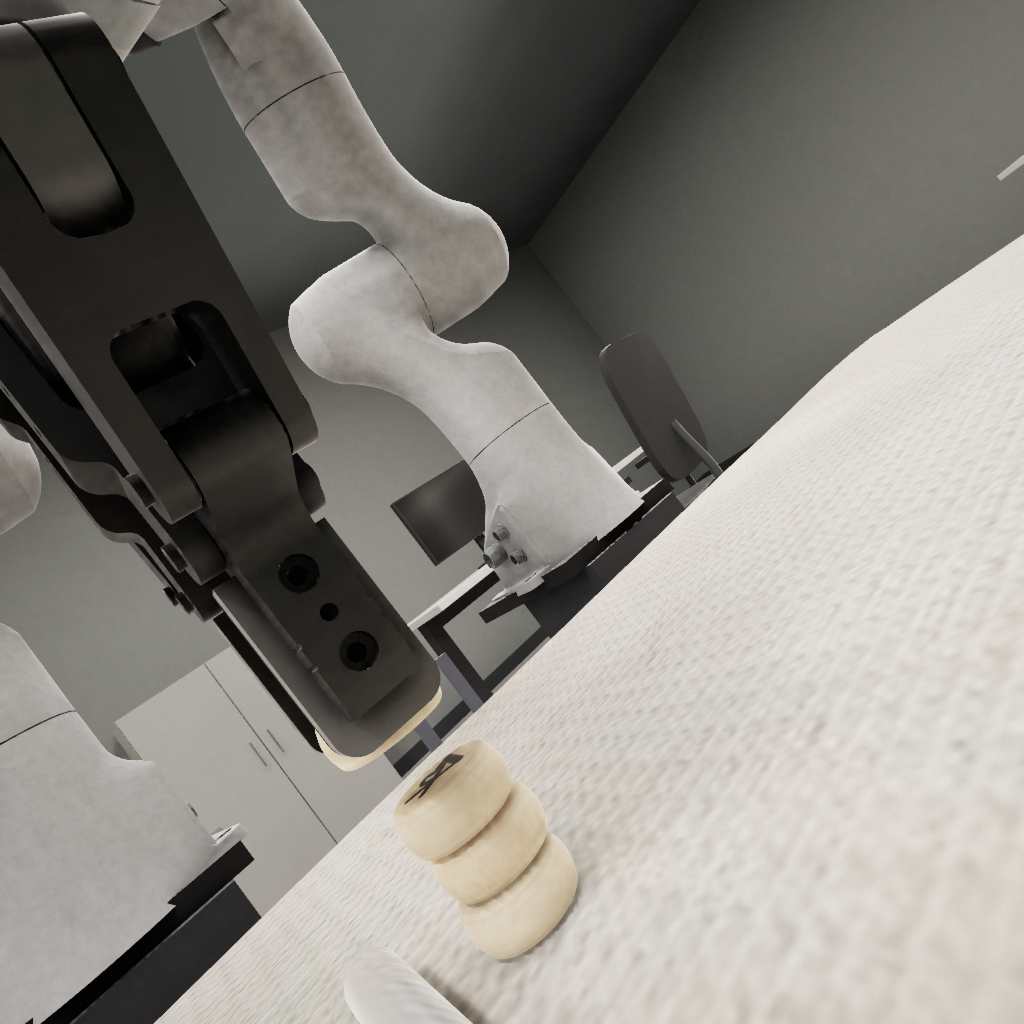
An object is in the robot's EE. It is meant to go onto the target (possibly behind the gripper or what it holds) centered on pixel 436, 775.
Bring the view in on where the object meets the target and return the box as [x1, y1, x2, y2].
[310, 680, 560, 930]
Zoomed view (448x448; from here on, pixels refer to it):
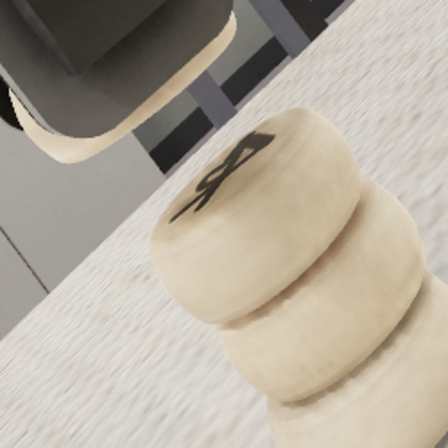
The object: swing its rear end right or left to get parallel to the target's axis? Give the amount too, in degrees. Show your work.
Bottom at (154, 95)
10 mm back along its center line: (101, 21)
If it were straight, that would be at (100, 22)
The difference has a component of 1.8 px right
At about 9.59 px/mm, that's 1.8 / 9.59 = 0.2 mm
Its rear end leans asin(0.2 / 10) = 1° that way, so its bottom points left
=> left, 1°
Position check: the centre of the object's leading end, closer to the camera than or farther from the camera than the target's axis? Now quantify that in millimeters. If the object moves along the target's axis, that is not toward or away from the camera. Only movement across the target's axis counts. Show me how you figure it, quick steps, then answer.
Bottom at (154, 95), target at (226, 170)
Gap along the axis ≈ 12.6 mm
Pushed straight on, it lands at (223, 188)
Its miss has a component of 11.2 px closer to the camera
Scale that way ≈ 1.93 px/mm
Offset = 11.2 / 1.93 = 5.8 mm
=> closer, 5.8 mm
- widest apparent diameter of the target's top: 215 px
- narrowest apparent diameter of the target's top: 43 px
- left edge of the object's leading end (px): (62, 169)
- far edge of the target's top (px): (214, 155)
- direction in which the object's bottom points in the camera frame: [0.59, 0.81, -0.02]
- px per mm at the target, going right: 9.2
